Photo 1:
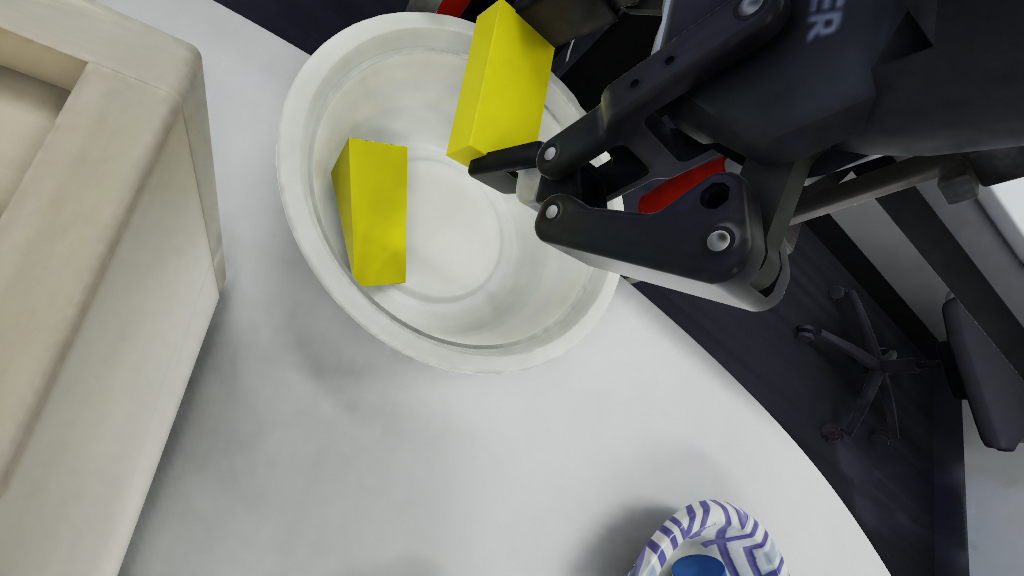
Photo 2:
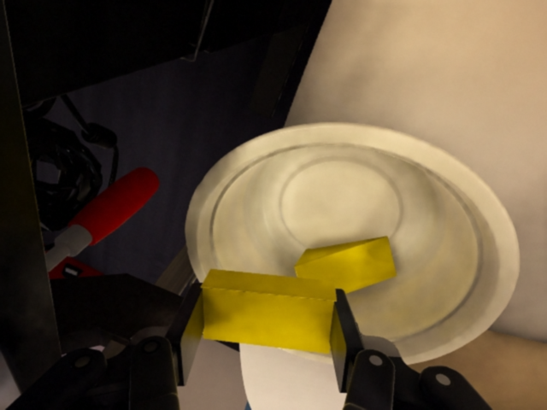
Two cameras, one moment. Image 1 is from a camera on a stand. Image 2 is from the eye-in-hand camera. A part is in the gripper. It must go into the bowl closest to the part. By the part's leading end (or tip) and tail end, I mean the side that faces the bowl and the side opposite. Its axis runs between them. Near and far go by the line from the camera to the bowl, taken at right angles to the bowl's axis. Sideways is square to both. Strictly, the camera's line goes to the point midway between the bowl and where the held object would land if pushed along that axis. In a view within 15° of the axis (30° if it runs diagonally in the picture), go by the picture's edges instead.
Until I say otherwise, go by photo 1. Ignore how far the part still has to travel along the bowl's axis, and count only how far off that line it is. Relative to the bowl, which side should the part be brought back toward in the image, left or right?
Right

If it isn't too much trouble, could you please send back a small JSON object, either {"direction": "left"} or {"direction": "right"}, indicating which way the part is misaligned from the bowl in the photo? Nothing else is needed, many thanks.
{"direction": "left"}

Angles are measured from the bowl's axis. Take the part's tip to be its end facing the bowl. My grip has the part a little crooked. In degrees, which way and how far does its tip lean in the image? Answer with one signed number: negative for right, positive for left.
15°

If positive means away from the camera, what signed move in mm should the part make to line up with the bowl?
-19 mm
